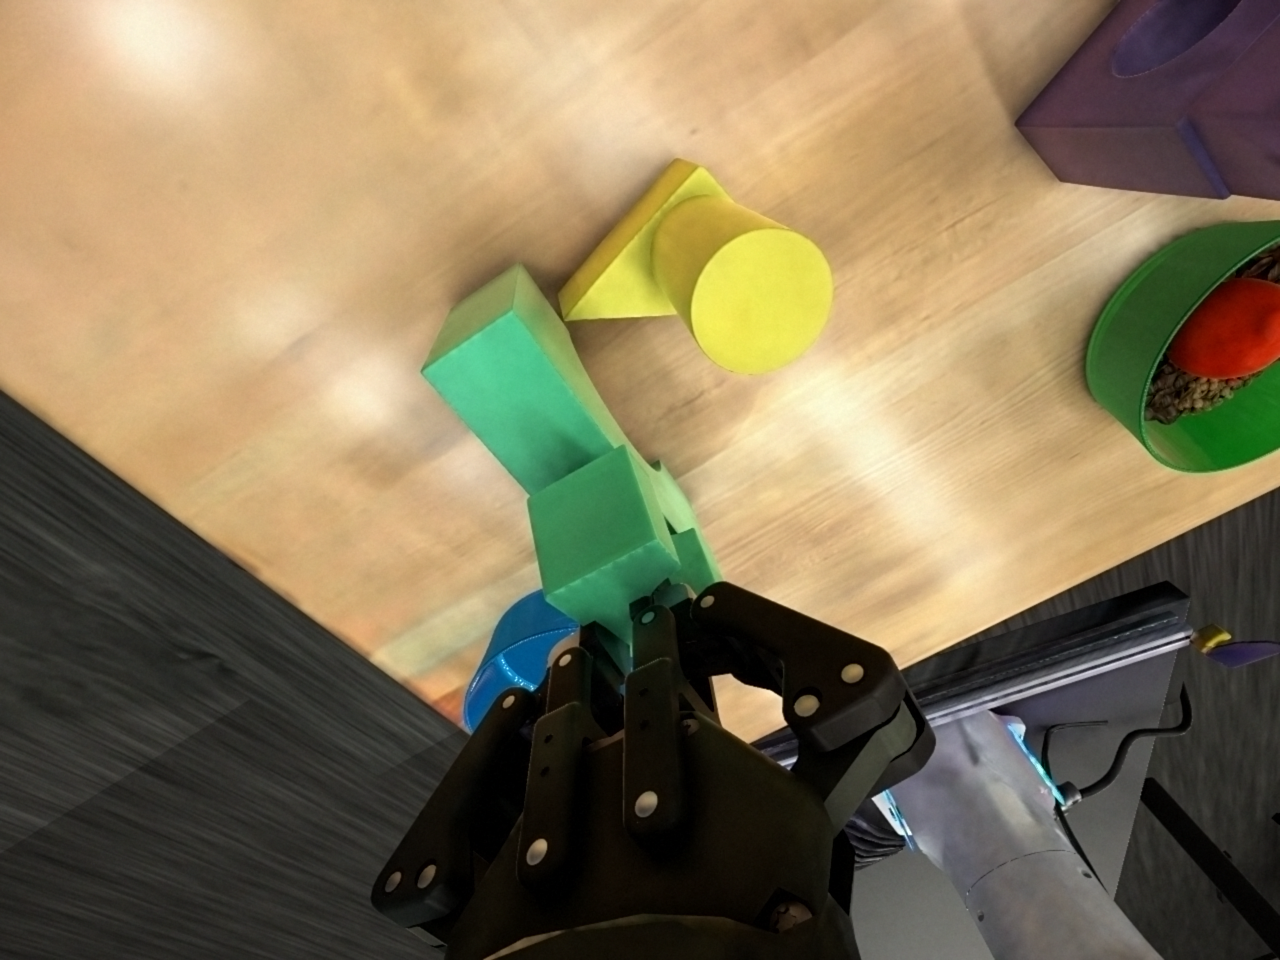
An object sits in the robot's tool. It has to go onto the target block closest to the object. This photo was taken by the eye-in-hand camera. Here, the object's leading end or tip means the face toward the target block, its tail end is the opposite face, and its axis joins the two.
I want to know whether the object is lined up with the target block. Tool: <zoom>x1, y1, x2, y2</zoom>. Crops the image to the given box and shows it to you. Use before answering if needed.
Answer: <zoom>360, 220, 940, 800</zoom>
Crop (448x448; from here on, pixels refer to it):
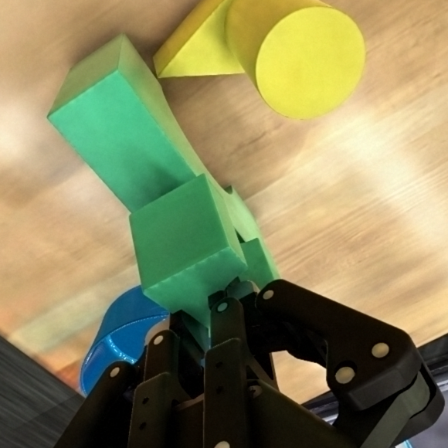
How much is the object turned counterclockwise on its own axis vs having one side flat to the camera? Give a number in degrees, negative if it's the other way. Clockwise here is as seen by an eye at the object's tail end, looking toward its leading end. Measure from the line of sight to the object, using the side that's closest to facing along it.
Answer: 18
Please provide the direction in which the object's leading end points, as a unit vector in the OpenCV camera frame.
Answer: [-0.25, -0.72, 0.65]
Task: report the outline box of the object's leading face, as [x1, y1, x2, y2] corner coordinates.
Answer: [125, 171, 271, 284]
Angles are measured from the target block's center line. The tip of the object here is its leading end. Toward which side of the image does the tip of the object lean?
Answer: Left
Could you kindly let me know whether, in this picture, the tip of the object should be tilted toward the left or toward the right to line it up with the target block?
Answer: The tip should be tilted toward the right.
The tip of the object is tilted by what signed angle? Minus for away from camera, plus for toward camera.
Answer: +17°
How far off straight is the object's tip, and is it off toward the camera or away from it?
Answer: 17°, toward the camera
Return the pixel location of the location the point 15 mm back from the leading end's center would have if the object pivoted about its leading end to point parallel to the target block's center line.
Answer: (210,256)
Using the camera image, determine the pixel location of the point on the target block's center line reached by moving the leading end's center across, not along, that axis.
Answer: (185,235)
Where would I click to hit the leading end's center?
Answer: (206,236)
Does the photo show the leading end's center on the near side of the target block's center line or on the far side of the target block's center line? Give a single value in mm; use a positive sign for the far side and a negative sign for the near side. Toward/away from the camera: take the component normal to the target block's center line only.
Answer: 2.5
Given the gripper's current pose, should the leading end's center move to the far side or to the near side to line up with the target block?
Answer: near side
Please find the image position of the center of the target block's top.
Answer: (183,219)
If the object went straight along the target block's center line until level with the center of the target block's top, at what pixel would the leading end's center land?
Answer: (203,220)
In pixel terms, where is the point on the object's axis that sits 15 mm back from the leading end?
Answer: (214,262)
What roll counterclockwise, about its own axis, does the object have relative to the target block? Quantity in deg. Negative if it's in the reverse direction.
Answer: -1
